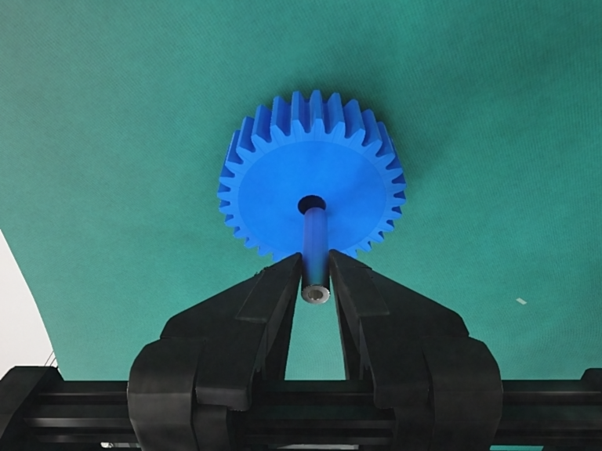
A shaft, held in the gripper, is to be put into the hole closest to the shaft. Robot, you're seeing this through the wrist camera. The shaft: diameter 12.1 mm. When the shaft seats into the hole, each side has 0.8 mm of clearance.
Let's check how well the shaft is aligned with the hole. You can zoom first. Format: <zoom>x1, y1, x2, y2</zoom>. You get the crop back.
<zoom>240, 160, 370, 290</zoom>
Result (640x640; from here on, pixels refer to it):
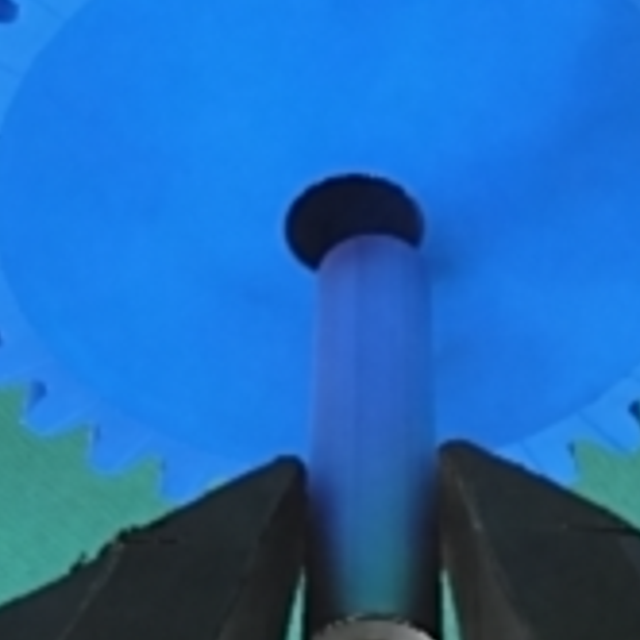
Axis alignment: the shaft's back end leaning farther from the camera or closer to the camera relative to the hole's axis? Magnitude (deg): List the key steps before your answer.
Leading end at (373, 279)
30 mm back along its center line: (373, 472)
If it were straight, that would be at (382, 491)
The difference has a component of 17.6 px closer to the camera
At about 7.26 px/mm, that's 17.6 / 7.26 = 2.4 mm
Its back end leans asin(2.4 / 30) = 5° that way, so its leading end points farther from the camera
Answer: closer, 5°
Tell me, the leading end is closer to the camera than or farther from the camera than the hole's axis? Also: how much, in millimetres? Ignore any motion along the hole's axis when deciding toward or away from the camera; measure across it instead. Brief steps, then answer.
Leading end at (373, 279), hole at (353, 229)
Gap along the axis ≈ 4.0 mm
Pushed straight in, it lands at (372, 254)
Its miss has a component of 25.9 px farther from the camera
Scale that way ≈ 7.18 px/mm
Offset = 25.9 / 7.18 = 3.6 mm
Answer: farther, 3.6 mm
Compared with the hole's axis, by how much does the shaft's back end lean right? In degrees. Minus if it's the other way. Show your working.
Leading end at (373, 279)
30 mm back along its center line: (373, 472)
If it were straight, that would be at (382, 491)
The difference has a component of 9.3 px left
At about 10.77 px/mm, that's 9.3 / 10.77 = 0.9 mm
Its back end leans asin(0.9 / 30) = 2° that way, so its leading end points right
Answer: -2
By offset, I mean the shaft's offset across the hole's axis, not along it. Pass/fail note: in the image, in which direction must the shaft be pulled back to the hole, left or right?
Left
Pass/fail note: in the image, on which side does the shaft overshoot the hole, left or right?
Right
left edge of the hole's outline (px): (287, 231)
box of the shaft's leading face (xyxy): [316, 232, 430, 324]
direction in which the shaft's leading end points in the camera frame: [0.03, -0.62, 0.79]
